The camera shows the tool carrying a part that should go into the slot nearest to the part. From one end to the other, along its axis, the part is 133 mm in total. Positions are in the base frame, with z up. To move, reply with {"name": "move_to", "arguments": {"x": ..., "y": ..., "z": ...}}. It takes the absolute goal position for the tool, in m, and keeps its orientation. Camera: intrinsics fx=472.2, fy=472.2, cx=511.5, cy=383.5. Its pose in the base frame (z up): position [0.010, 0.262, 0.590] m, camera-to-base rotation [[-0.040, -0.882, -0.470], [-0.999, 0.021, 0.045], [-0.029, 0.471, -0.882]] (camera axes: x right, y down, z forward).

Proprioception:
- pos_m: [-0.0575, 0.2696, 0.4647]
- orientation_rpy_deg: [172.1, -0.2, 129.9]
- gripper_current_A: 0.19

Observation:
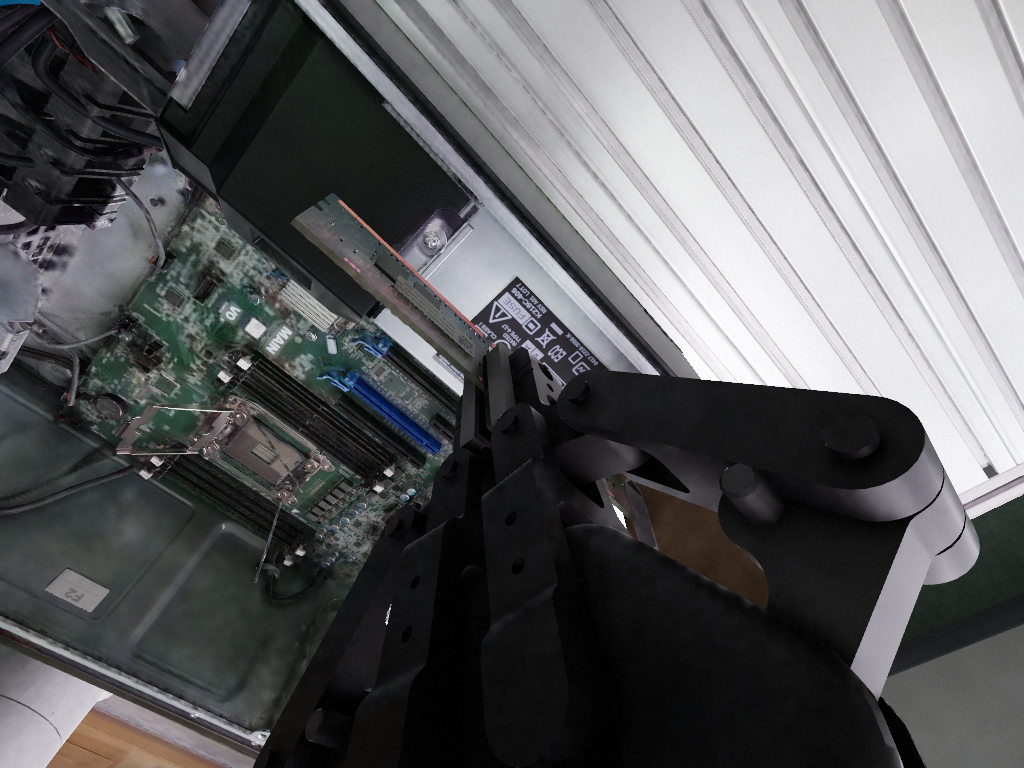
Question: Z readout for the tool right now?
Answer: 0.4647
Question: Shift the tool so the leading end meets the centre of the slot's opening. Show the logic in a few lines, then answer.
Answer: Now at [-0.0575, 0.2696, 0.4647]
Move by [-0.0013, -0.0033, 0.0111]
x: -0.0575 - 0.0013 = -0.0588
y: 0.2696 - 0.0033 = 0.2663
z: 0.4647 + 0.0111 = 0.4758
Answer: {"name": "move_to", "arguments": {"x": -0.0588, "y": 0.2663, "z": 0.4758}}
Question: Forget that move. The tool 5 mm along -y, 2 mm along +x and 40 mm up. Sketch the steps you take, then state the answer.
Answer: Now at [-0.0575, 0.2696, 0.4647]
Move by [0.0020, -0.0050, 0.0400]
x: -0.0575 + 0.0020 = -0.0555
y: 0.2696 - 0.0050 = 0.2646
z: 0.4647 + 0.0400 = 0.5047
Answer: {"name": "move_to", "arguments": {"x": -0.0555, "y": 0.2646, "z": 0.5047}}
